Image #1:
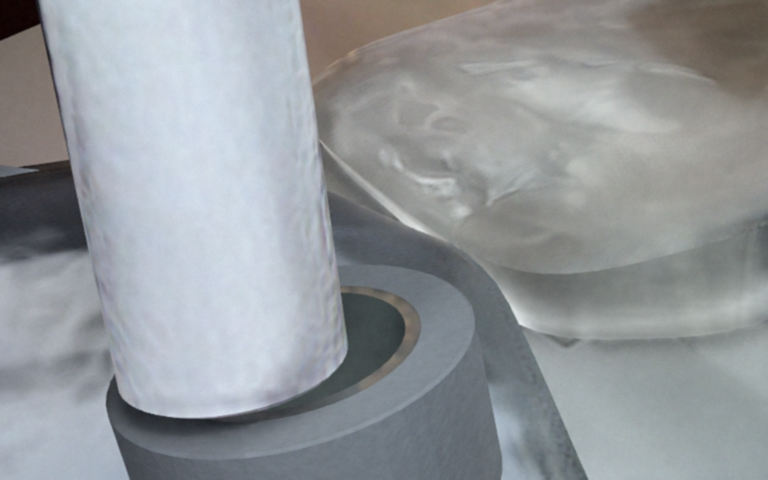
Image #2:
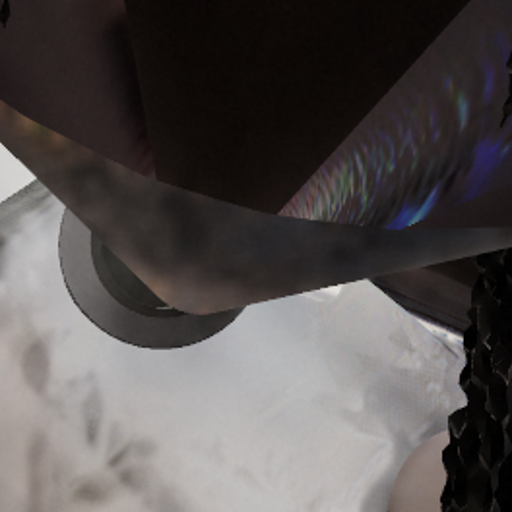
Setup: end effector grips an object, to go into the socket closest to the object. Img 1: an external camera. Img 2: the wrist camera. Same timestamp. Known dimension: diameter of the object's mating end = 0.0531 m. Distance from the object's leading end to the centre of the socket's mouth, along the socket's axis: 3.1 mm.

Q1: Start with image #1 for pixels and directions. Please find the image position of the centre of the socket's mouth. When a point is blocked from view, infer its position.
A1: (289, 347)
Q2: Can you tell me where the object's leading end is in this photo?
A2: (234, 366)
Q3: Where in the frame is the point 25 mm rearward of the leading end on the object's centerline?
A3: (216, 264)
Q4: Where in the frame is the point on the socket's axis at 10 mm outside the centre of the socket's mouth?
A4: (279, 310)
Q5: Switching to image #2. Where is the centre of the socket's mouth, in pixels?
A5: (166, 240)
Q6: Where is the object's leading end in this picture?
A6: (201, 249)
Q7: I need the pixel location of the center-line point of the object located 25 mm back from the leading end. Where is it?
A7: (203, 242)
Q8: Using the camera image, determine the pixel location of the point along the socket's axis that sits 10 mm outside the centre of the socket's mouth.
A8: (168, 237)
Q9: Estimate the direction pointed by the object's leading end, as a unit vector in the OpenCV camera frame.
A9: [-0.09, 0.29, 0.95]
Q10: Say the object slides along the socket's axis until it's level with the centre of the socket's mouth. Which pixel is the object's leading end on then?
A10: (201, 249)
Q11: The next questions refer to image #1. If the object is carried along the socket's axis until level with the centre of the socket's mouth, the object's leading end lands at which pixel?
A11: (237, 377)
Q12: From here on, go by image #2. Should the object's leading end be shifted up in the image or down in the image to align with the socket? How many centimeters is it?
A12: 0.39 cm up
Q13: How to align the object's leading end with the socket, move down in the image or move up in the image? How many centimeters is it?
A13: 0.39 cm up
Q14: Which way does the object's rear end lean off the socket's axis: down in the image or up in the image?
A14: Up
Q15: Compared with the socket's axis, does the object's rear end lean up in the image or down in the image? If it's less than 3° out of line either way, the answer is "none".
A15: none
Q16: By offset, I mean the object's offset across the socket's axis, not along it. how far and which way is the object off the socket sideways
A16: 14.9 mm right
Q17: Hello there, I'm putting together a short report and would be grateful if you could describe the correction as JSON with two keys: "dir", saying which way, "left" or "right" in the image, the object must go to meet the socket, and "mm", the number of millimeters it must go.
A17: {"dir": "left", "mm": 14.9}
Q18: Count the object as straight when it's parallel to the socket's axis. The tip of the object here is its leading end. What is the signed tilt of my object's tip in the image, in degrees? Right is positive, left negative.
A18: 6°
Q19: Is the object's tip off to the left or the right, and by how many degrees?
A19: The right, 6°
